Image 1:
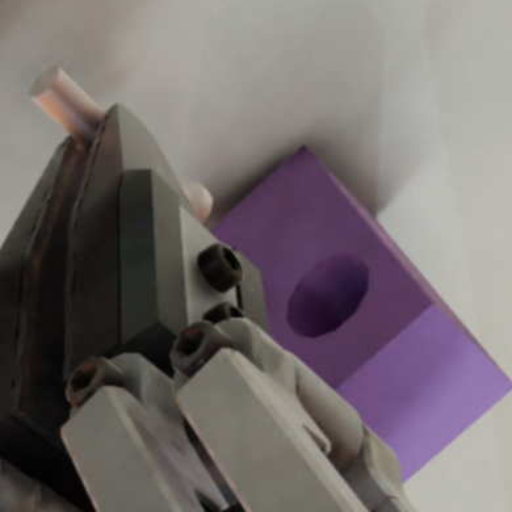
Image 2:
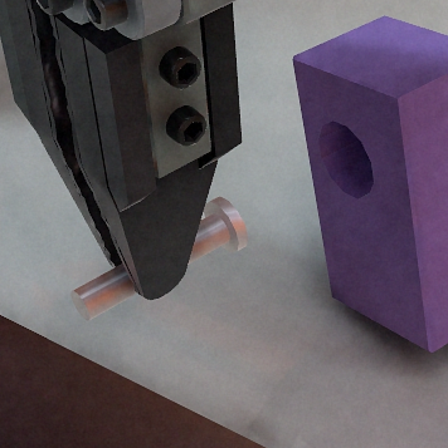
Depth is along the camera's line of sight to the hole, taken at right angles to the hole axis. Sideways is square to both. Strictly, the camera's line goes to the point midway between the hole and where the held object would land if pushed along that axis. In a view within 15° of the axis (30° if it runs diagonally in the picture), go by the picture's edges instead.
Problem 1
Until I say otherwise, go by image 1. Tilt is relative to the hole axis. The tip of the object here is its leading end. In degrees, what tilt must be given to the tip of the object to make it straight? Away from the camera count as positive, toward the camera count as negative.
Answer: +3°

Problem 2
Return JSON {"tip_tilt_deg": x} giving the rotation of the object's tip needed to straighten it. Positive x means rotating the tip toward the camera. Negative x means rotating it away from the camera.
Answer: {"tip_tilt_deg": -3}

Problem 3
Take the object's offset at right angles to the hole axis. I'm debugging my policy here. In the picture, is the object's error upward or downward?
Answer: Downward

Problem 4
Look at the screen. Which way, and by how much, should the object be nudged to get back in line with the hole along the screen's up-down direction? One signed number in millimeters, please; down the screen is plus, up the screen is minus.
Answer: -6 mm

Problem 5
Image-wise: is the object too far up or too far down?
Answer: Too far down
